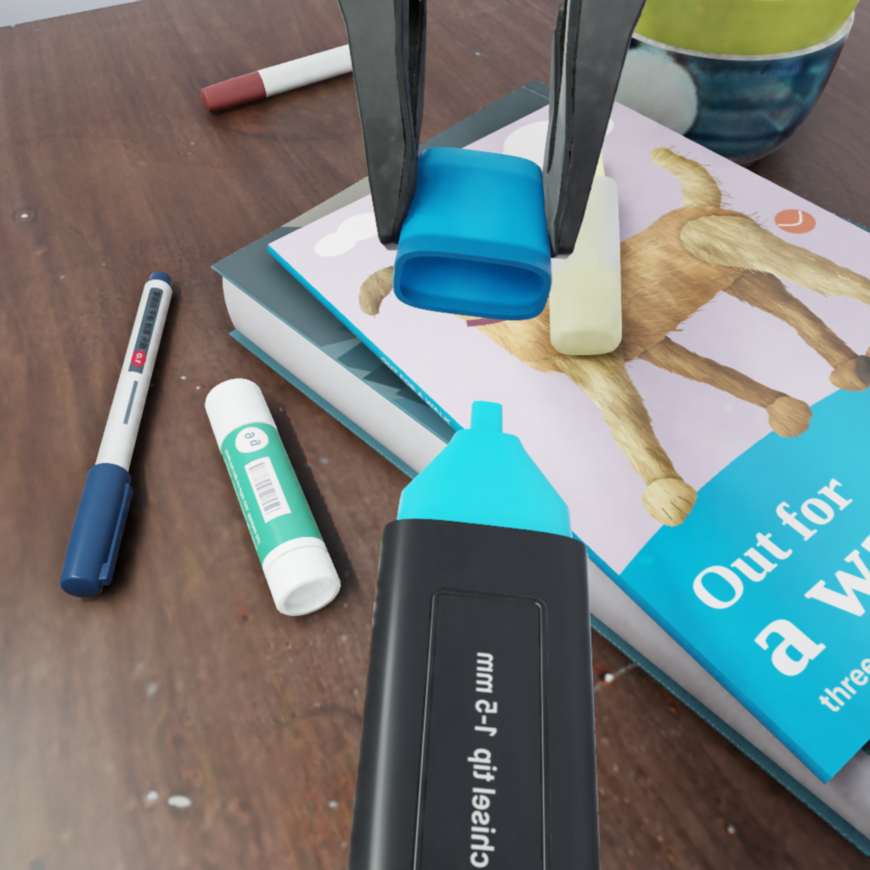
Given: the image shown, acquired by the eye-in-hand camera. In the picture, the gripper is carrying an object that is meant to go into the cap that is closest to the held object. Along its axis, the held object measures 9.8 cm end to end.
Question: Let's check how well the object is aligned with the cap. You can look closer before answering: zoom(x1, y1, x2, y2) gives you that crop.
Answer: zoom(150, 70, 640, 560)
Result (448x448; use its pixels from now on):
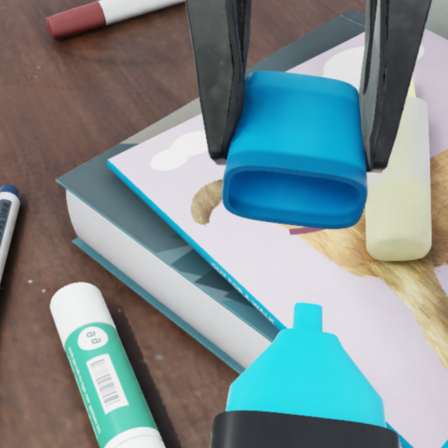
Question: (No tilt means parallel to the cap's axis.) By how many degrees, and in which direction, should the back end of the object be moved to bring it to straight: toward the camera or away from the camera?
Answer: 2°, toward the camera
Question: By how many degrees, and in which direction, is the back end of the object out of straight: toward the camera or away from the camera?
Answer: 2°, away from the camera
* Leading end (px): (308, 303)
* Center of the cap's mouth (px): (293, 198)
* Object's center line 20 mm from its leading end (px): (304, 407)
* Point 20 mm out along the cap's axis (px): (288, 276)
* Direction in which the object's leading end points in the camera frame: [0.06, -0.80, 0.59]
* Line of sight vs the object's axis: 51 degrees
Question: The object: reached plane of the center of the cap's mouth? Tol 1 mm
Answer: No
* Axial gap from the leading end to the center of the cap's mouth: 25.5 mm
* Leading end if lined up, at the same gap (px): (287, 300)
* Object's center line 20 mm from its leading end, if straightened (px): (304, 404)
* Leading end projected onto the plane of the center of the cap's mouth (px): (312, 201)
